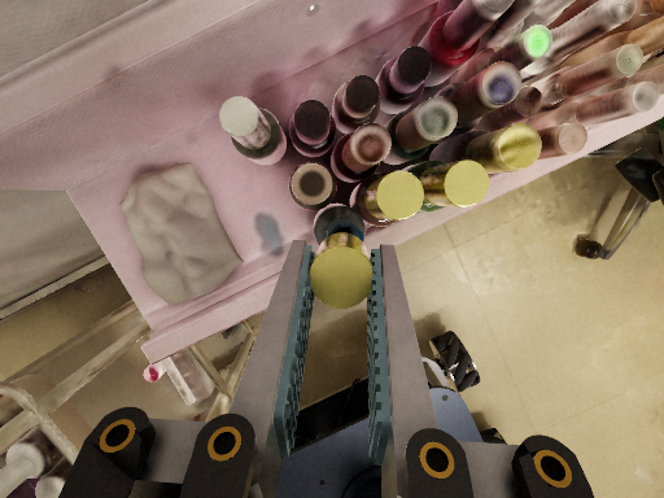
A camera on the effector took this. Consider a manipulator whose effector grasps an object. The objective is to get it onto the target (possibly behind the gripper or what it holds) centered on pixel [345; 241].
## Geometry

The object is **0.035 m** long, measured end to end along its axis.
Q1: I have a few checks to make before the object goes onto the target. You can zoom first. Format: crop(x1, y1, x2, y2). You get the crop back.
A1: crop(250, 160, 380, 290)
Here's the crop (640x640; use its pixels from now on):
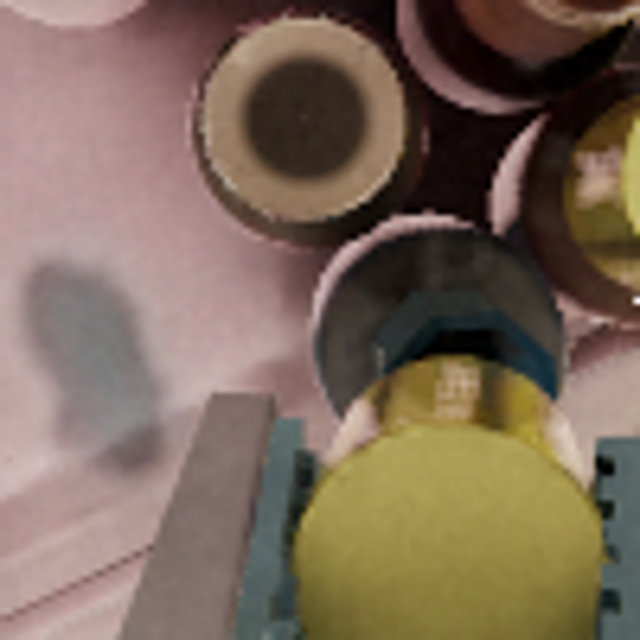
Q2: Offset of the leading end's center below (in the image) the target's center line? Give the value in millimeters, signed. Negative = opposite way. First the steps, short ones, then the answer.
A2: Leading end at (454, 479), target at (472, 398)
Gap along the axis ≈ 10.6 mm
Pushed straight on, it lands at (445, 458)
Its miss has a component of 59.5 px down in the image
Scale that way ≈ 10.96 px/mm
Offset = 59.5 / 10.96 = 5.4 mm
Answer: 5.4
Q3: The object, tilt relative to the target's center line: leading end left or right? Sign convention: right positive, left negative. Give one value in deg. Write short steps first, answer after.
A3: Leading end at (454, 479)
30 mm back along its center line: (449, 560)
If it were straight, that would be at (488, 558)
The difference has a component of 39.0 px left
At about 14.97 px/mm, that's 39.0 / 14.97 = 2.6 mm
Its back end leans asin(2.6 / 30) = 5° that way, so its leading end points right
Answer: 5
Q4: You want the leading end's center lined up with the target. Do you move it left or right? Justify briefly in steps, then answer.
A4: Leading end at (454, 479), target at (472, 398)
Gap along the axis ≈ 10.6 mm
Pushed straight on, it lands at (445, 458)
Its miss has a component of 26.4 px left
Scale that way ≈ 11.17 px/mm
Offset = 26.4 / 11.17 = 2.4 mm
Answer: right
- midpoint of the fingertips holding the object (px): (451, 560)
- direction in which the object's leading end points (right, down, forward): [0.04, -0.16, 0.99]
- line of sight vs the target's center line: 9°
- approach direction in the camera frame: [-0.05, -0.15, 0.99]
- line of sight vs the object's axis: 11°
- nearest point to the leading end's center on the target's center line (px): (483, 415)
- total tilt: 5°
